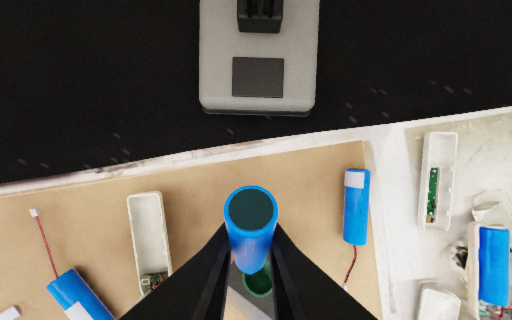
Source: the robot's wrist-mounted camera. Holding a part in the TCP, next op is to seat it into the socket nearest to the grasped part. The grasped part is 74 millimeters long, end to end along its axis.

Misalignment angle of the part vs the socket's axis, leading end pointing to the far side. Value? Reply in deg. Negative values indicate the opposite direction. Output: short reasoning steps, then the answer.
If it were straight, the part would be seen about 26° from end-on
It's seen about 13° from end-on
Its back end leans 26 - 13 = 13° to the near side, so its leading end points to the far side
Answer: +13

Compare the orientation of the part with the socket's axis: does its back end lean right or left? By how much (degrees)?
1 degree right

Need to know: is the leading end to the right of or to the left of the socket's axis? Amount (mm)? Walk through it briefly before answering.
Leading end at (250, 256), socket at (259, 276)
Gap along the axis ≈ 26.7 mm
Pushed straight in, it lands at (250, 273)
Its miss has a component of 10.0 px left
Scale that way ≈ 1.29 px/mm
Offset = 10.0 / 1.29 = 7.8 mm
Answer: 7.8 mm left
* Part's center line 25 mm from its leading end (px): (250, 245)
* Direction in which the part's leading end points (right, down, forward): [-0.03, 0.64, 0.76]
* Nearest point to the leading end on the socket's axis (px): (261, 259)
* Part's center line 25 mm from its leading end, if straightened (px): (250, 235)
